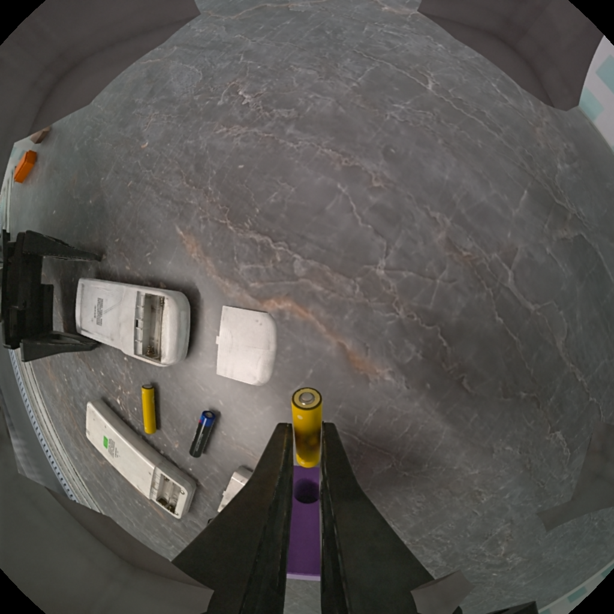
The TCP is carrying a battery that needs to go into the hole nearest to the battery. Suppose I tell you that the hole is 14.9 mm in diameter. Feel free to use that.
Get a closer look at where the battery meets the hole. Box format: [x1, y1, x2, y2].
[210, 360, 360, 510]
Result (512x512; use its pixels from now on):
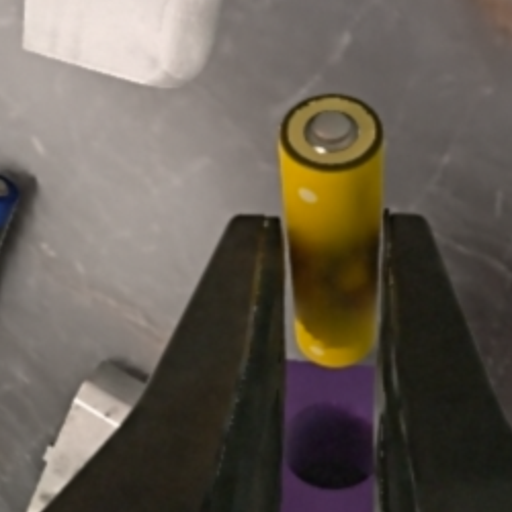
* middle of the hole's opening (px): x=333, y=444
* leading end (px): x=336, y=337
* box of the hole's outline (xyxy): [281, 400, 385, 489]
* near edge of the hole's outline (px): x=332, y=489
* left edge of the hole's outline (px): x=281, y=442
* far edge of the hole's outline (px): x=334, y=400
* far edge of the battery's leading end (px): x=337, y=304
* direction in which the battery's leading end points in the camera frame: [0.01, 0.86, 0.51]
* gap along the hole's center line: 25 mm
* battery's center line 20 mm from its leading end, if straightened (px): x=338, y=254
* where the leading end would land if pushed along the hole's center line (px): x=334, y=413
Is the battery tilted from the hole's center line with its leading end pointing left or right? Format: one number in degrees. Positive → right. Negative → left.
1
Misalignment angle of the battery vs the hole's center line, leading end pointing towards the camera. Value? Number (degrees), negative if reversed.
-1
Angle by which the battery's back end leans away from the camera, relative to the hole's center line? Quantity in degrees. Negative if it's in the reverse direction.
-1
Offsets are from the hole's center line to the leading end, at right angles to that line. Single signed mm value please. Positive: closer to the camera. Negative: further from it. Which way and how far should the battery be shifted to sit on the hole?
5
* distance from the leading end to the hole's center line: 5 mm
